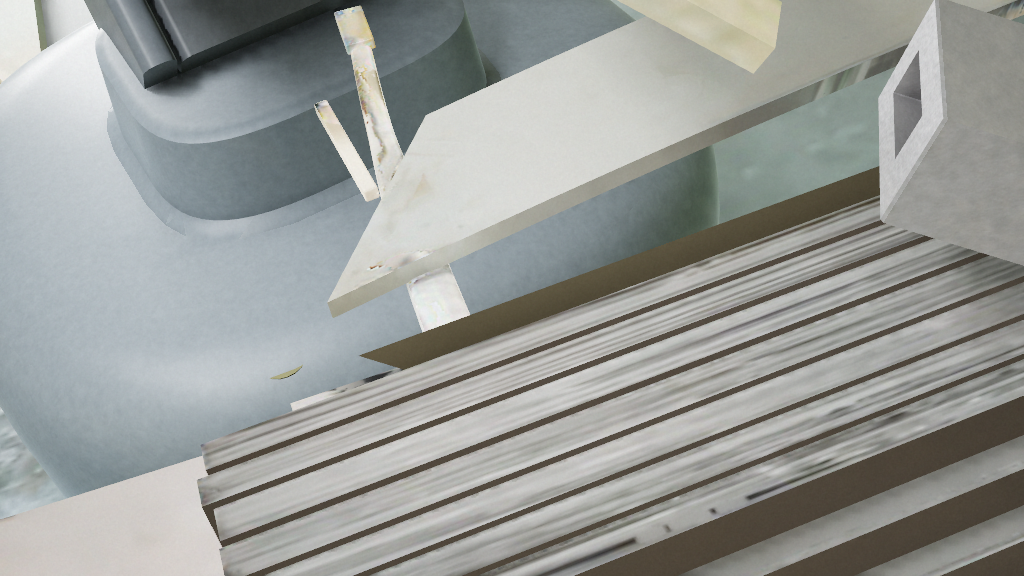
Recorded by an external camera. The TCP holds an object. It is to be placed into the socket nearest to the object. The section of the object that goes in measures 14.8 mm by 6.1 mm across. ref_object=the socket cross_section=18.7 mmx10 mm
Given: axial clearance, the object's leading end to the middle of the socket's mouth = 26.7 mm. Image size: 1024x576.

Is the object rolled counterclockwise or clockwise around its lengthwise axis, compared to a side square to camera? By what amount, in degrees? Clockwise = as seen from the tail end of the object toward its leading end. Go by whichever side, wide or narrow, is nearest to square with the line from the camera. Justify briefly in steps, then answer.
Across its leading end, its midline runs from x=758, y=51 to x=779, y=24
Square to the camera, that would run from x=759, y=54 to x=778, y=21
So it's rolled about 29° clockwise
Answer: Clockwise, 29°
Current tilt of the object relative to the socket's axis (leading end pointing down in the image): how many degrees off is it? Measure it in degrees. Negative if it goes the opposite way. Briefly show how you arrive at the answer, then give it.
Leading end at x=769, y=38
10 mm back along its center line: x=716, y=8
If it were straight, that would be at x=710, y=19
The difference has a component of 12.2 px up in the image
At about 6.35 px/mm, that's 12.2 / 6.35 = 1.9 mm
Its tail end leans asin(1.9 / 10) = 11° that way, so its leading end points down in the image
Answer: +11
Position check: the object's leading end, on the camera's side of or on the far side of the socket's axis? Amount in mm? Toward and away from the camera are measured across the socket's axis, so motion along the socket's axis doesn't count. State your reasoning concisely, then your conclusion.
Leading end at x=769, y=38, socket at x=907, y=103
Gap along the axis ≈ 26.7 mm
Pushed straight in, it lands at x=923, y=86
Its miss has a component of 9.4 px towards the camera
Scale that way ≈ 1.71 px/mm
Offset = 9.4 / 1.71 = 5.5 mm
Answer: Camera's side, 5.5 mm
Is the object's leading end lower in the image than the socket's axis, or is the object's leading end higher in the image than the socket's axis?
Higher
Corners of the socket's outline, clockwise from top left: x=918, y=48, x=922, y=115, x=895, y=160, x=893, y=92
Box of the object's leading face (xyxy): [755, 1, 781, 76]
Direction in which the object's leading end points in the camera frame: [0.88, 0.44, 0.16]
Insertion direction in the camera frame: [0.96, 0.29, 0.05]
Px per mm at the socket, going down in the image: 6.1
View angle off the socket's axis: 74°
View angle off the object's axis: 76°
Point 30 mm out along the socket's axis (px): x=737, y=51
